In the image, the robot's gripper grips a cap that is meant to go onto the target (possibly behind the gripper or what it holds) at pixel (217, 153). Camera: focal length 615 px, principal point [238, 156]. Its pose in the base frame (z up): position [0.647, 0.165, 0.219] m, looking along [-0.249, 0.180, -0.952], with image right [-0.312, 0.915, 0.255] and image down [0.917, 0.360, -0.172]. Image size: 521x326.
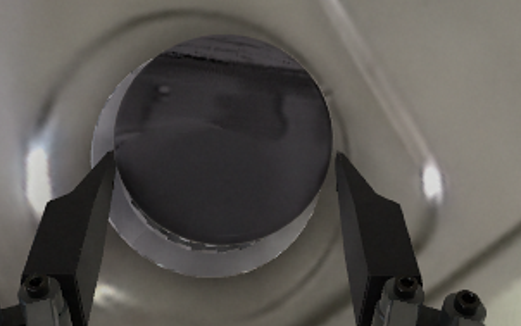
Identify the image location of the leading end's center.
[224, 136]
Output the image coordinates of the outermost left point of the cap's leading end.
[113, 140]
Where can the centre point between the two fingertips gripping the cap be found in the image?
[224, 151]
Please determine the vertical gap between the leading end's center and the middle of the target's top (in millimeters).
10.9
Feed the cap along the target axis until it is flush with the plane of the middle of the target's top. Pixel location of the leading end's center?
[216, 143]
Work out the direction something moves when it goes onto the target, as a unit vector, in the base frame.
[0.00, 0.00, -1.00]
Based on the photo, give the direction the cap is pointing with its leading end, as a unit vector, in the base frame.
[0.07, 0.27, -0.96]
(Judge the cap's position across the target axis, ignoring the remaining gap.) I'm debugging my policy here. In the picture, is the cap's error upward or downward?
Upward
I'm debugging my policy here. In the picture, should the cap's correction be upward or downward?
Downward
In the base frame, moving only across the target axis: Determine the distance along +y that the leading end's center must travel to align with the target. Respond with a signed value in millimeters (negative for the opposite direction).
1.6
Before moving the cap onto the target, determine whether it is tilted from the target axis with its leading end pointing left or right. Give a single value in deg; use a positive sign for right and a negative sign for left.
13.8
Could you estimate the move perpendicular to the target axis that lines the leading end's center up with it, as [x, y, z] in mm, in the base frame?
[3.3, 1.6, 0.0]
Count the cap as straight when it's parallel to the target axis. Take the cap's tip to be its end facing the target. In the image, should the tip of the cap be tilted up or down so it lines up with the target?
up
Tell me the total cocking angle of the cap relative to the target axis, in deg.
16.4
